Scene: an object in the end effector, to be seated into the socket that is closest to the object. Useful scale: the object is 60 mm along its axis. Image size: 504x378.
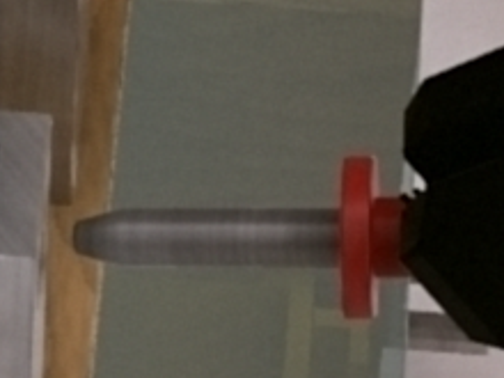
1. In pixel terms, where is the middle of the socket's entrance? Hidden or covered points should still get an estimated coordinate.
x=40, y=266
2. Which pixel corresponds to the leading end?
x=73, y=237
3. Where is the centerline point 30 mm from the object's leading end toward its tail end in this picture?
x=375, y=237
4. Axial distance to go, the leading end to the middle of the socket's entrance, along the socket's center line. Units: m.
0.0033 m
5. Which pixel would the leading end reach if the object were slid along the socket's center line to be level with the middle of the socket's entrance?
x=41, y=235
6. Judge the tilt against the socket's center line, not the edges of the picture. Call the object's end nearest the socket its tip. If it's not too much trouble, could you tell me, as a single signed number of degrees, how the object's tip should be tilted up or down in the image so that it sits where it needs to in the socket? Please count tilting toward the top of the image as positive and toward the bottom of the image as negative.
+4°
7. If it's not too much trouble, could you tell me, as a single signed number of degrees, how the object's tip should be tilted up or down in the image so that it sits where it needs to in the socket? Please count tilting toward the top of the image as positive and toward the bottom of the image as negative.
+4°
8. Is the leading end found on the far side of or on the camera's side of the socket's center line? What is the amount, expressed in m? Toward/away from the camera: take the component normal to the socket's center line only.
Hard to tell from this view: probably between 0.0090 m to the camera's side and 0.0160 m to the far side. I'd look again from closer, or from another side.
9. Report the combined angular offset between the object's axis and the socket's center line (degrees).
7°
